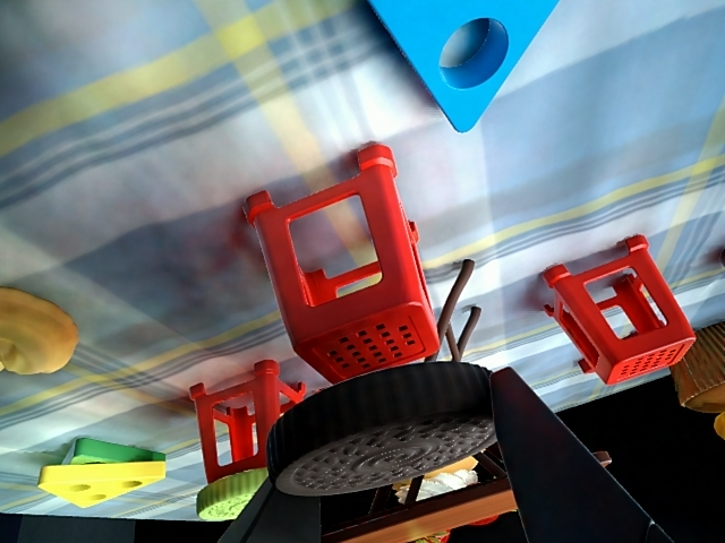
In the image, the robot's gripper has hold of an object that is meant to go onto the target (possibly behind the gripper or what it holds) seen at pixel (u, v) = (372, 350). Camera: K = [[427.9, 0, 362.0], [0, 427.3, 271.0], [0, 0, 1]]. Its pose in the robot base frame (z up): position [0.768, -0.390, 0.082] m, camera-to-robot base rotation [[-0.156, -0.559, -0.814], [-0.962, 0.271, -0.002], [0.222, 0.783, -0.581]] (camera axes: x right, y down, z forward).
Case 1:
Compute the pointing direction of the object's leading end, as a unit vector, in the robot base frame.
[-0.01, 0.00, -1.00]
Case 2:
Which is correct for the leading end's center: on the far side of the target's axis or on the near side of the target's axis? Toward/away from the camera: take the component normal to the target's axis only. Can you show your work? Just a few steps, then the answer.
Leading end at (384, 414), target at (372, 350)
Gap along the axis ≈ 15.2 mm
Pushed straight on, it lands at (366, 345)
Its miss has a component of 6.2 px to the near side
Scale that way ≈ 2.0 px/mm
Offset = 6.2 / 2.0 = 3.1 mm
=> Near side
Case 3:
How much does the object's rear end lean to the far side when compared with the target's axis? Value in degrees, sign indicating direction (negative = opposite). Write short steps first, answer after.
If it were straight, the object would be seen about 73° from end-on
It's seen about 72° from end-on
Its rear end leans 73 - 72 = 1° to the near side, so its leading end points to the far side
=> -1
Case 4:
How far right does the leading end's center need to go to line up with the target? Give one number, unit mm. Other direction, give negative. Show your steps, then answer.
Leading end at (384, 414), target at (372, 350)
Gap along the axis ≈ 15.2 mm
Pushed straight on, it lands at (366, 345)
Its miss has a component of 4.9 px left
Scale that way ≈ 4.6 px/mm
Offset = 4.9 / 4.6 = 1.1 mm
=> 1.1
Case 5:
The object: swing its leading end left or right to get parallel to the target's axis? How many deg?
0 degrees
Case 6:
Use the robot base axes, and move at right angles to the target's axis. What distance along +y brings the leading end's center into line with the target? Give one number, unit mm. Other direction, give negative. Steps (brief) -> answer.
Move right ≈ 1.1 mm, along [-0.03, -1.00, 0.00]
Move to the far side ≈ 3.1 mm, along [-1.00, 0.03, 0.00]
y: 1.1 × -1.0 + 3.1 × 0.03 = -1.0 mm
=> -1.0
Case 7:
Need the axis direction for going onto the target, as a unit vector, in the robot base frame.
[0.00, 0.00, -1.00]
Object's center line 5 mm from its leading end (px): (391, 440)
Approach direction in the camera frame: [-0.22, -0.78, 0.58]
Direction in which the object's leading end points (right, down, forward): [-0.22, -0.78, 0.59]
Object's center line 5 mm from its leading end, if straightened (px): (391, 440)
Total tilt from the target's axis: 1 degree
